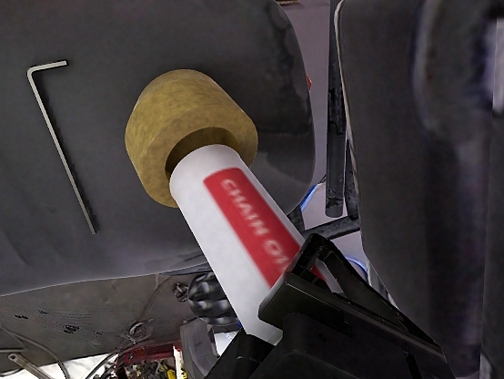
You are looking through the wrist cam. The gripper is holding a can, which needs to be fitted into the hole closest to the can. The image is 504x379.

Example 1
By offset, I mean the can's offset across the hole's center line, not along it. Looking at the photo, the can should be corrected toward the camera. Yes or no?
Yes

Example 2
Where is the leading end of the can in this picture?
(206, 175)

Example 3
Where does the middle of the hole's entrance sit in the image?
(203, 161)

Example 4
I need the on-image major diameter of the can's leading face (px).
78 px

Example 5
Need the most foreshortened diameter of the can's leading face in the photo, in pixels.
52 px

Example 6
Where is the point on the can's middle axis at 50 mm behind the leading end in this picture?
(241, 229)

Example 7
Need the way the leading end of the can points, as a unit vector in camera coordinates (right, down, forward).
[-0.49, -0.62, 0.61]

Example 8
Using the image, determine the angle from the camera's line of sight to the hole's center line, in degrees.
45°

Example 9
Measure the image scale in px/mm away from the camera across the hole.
1.1

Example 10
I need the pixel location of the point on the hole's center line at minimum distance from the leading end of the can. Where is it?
(206, 164)

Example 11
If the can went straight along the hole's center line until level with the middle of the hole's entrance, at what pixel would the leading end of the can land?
(204, 172)
